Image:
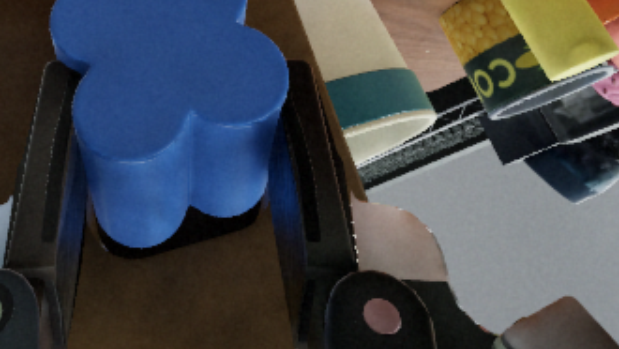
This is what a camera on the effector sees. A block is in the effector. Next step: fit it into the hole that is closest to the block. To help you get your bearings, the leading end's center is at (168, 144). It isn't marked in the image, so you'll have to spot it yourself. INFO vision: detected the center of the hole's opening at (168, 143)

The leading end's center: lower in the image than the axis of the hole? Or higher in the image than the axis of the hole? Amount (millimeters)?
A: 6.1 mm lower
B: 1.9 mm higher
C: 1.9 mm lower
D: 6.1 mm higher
C
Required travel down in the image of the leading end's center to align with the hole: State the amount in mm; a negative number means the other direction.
-1.9
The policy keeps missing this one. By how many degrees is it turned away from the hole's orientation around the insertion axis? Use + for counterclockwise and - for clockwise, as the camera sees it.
4.4°
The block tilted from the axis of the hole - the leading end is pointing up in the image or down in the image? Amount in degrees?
down, 12.7°
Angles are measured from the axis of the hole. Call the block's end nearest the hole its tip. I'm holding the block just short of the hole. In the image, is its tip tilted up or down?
Down
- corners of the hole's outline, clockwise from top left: (61, 76), (229, 33), (286, 216), (95, 272)
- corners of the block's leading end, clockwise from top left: (65, 94), (216, 47), (283, 199), (108, 263)
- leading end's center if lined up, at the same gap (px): (167, 134)
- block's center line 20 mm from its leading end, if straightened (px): (167, 122)
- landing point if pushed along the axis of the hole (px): (168, 152)
